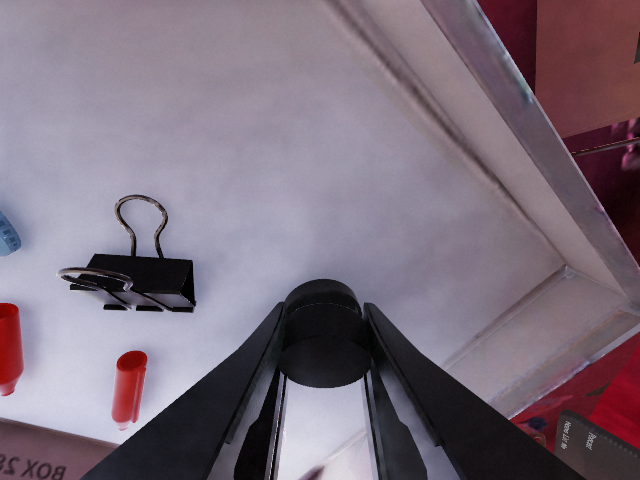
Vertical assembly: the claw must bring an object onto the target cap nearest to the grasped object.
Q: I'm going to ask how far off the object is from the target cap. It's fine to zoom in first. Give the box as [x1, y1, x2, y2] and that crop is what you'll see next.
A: [230, 250, 400, 420]
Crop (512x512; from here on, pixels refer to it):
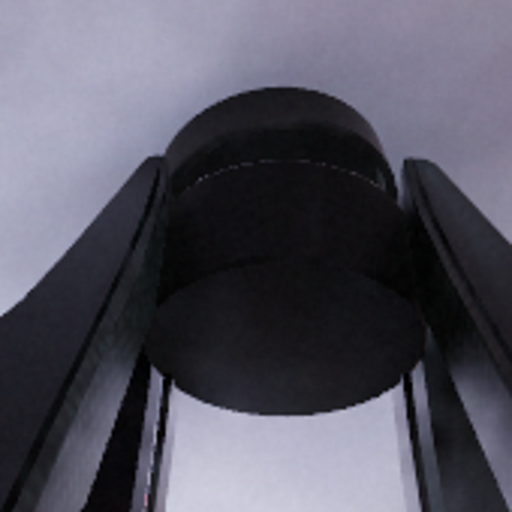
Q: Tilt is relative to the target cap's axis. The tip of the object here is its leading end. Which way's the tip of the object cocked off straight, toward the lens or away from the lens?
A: Toward
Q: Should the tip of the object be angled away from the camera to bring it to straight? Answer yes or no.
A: yes
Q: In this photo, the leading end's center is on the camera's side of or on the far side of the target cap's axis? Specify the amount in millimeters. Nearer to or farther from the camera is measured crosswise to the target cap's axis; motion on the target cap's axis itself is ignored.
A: 0.3 mm to the far side
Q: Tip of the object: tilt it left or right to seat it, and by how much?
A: Left by 8.3°
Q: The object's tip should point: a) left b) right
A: a
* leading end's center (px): (283, 245)
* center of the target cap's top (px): (279, 220)
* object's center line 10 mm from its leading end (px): (284, 321)
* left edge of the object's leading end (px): (158, 254)
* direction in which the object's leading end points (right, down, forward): [0.00, -0.56, 0.83]
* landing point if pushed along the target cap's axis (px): (279, 222)
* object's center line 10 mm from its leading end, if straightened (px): (296, 312)
